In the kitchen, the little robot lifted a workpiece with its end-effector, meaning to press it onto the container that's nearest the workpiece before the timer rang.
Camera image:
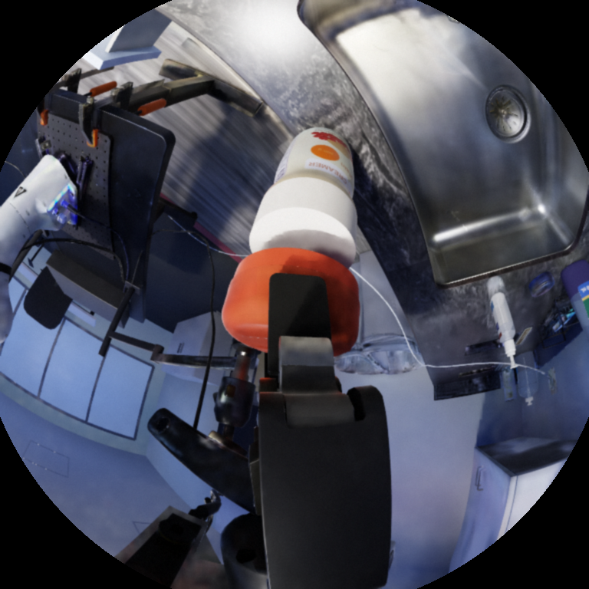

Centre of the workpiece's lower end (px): [296, 288]
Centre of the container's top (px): [301, 252]
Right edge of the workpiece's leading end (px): [355, 299]
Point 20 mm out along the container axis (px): [296, 278]
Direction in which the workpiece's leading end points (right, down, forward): [0.15, -0.86, 0.48]
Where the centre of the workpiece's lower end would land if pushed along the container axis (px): [300, 262]
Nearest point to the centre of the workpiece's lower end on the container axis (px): [296, 278]
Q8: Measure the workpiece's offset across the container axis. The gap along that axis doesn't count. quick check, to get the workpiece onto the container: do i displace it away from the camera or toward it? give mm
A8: toward the camera, 9.3 mm
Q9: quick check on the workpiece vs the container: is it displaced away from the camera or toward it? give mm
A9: away from the camera, 9.3 mm
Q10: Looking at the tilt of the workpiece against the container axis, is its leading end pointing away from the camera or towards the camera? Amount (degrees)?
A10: 4 degrees towards
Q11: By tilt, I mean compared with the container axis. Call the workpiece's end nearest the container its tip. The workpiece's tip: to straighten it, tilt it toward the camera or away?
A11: Away, by 4°.
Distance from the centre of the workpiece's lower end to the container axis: 9.3 mm
